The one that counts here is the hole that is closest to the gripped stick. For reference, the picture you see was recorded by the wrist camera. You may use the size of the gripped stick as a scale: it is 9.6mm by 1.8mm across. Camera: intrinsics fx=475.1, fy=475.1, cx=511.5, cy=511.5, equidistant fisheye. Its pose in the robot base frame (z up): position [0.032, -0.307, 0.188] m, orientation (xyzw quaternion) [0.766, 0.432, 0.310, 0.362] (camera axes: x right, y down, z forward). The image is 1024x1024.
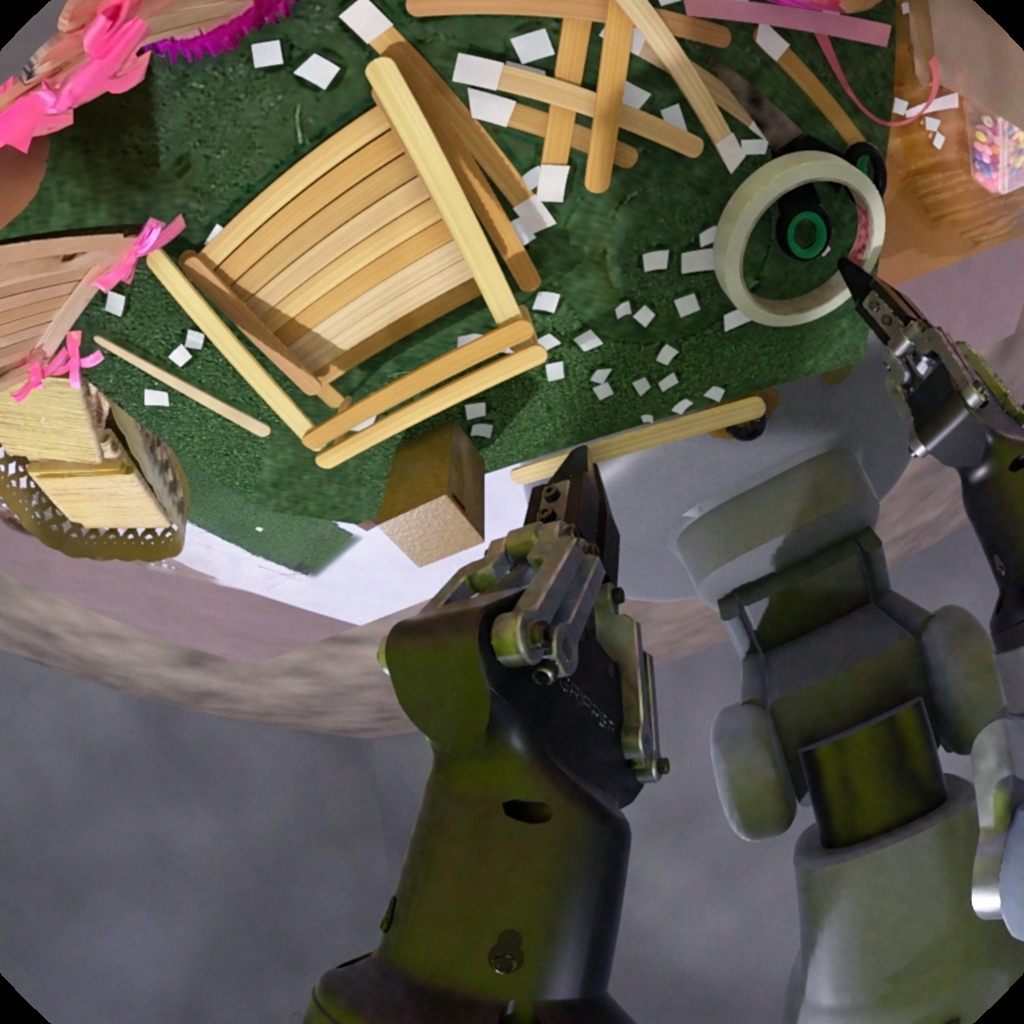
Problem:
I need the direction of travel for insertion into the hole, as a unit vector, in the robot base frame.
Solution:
[0.00, -1.00, 0.00]
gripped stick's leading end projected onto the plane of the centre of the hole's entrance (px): (459, 501)
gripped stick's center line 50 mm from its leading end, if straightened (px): (618, 433)
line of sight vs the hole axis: 68°

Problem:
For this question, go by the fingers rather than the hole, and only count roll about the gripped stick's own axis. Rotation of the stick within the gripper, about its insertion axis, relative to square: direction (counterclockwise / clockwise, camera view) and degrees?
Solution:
counterclockwise, 9°

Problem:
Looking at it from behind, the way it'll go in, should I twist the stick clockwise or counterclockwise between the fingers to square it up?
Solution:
clockwise
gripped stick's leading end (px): (511, 478)
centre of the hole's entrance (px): (458, 502)
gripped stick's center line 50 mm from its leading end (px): (620, 446)

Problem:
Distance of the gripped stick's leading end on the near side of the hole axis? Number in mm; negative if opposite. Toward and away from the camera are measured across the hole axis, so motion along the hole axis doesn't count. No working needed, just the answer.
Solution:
-1.9

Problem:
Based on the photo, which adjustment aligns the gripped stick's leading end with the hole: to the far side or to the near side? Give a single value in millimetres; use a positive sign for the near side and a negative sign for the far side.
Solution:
1.9

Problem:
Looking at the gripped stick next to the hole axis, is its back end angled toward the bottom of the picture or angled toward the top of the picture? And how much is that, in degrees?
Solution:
down, 6°

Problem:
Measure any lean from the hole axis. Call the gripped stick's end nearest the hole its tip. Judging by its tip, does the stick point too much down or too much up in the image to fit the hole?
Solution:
up
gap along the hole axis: 26.6 mm

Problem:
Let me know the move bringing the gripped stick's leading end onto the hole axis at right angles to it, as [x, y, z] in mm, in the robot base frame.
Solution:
[-1.2, 0.0, 1.5]

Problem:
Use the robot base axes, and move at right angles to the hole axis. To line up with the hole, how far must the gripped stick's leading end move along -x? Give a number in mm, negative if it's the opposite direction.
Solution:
1.2
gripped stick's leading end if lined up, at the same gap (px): (511, 479)
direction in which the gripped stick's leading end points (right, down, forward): [-0.86, 0.23, 0.45]

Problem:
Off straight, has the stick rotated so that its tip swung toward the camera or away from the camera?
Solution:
Away from the camera
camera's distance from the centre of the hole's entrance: 21.4 cm
